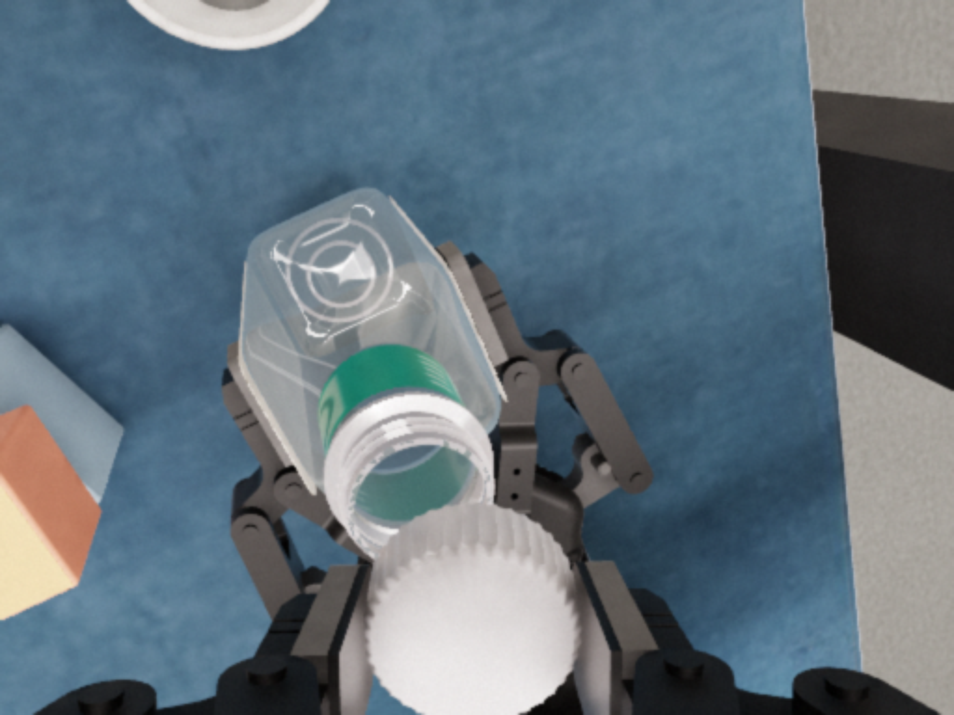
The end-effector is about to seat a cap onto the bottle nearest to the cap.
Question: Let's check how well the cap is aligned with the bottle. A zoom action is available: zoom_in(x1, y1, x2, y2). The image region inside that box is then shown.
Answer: zoom_in(250, 325, 640, 715)
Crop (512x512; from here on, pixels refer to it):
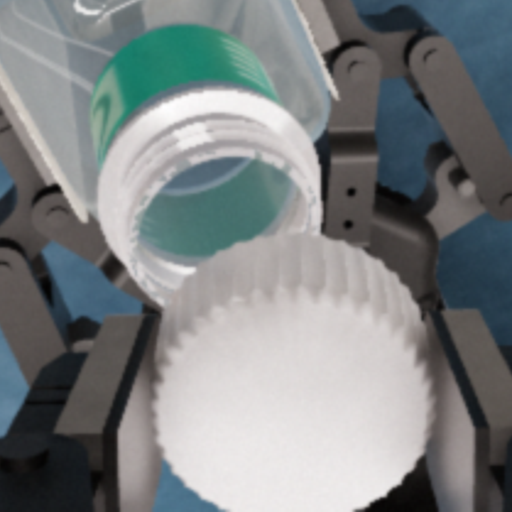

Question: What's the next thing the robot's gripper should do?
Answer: Tilt the cap's back end 12 degrees to the right and 4 degrees further from the camera, pivoting on its leading end. Move the cap 3.1 mm to the left and 4.6 mm nearer to the camera. Then guide it straight on.

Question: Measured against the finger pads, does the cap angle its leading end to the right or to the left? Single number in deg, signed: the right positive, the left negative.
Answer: 0
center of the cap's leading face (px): (291, 349)
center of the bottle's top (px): (226, 237)
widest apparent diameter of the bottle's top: 198 px
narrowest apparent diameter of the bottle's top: 168 px
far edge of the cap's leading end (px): (328, 454)
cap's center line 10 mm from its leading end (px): (292, 396)
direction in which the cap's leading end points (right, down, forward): [-0.01, -0.35, 0.94]
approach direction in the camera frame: [-0.24, -0.34, 0.91]
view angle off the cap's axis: 36 degrees
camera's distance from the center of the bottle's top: 17.8 cm
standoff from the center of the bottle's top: 25.5 mm
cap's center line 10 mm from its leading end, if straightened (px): (309, 395)
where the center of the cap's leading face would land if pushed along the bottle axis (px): (253, 253)
